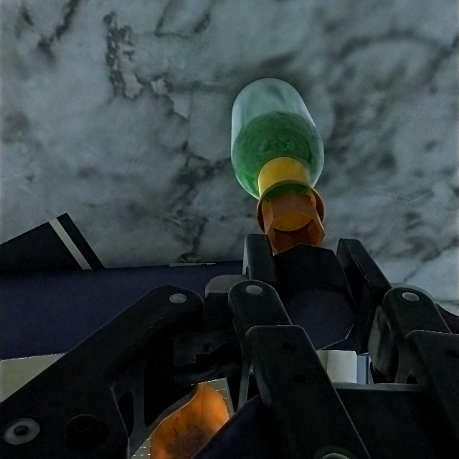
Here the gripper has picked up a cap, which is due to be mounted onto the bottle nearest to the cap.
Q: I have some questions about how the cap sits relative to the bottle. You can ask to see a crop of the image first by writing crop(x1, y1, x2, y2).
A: crop(150, 160, 360, 370)
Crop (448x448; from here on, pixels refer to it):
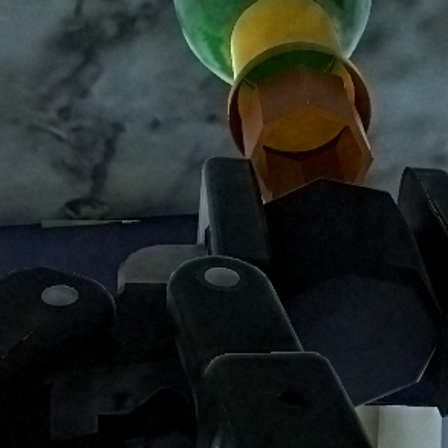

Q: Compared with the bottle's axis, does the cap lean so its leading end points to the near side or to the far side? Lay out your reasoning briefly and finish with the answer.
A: If it were straight, the cap would be seen about 33° from end-on
It's seen about 38° from end-on
Its back end leans 38 - 33 = 5° to the far side, so its leading end points to the near side
Final answer: Near side

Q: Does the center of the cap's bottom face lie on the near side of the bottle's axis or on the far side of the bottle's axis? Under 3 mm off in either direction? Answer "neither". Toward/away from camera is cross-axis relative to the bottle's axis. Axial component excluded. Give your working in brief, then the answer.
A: Leading end at (325, 246), bottle at (310, 162)
Gap along the axis ≈ 28.3 mm
Pushed straight on, it lands at (305, 158)
Its miss has a component of 5.2 px to the near side
Scale that way ≈ 5.04 px/mm
Offset = 5.2 / 5.04 = 1.0 mm
Final answer: neither

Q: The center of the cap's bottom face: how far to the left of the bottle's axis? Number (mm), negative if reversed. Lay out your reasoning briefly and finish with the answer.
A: Leading end at (325, 246), bottle at (310, 162)
Gap along the axis ≈ 28.3 mm
Pushed straight on, it lands at (305, 158)
Its miss has a component of 3.2 px left
Scale that way ≈ 5.79 px/mm
Offset = 3.2 / 5.79 = 0.6 mm
Final answer: 0.6
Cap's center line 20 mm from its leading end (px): (346, 335)
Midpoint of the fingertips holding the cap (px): (315, 217)
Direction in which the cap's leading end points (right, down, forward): [-0.02, -0.52, 0.85]
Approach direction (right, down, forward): [0.01, -0.46, 0.89]
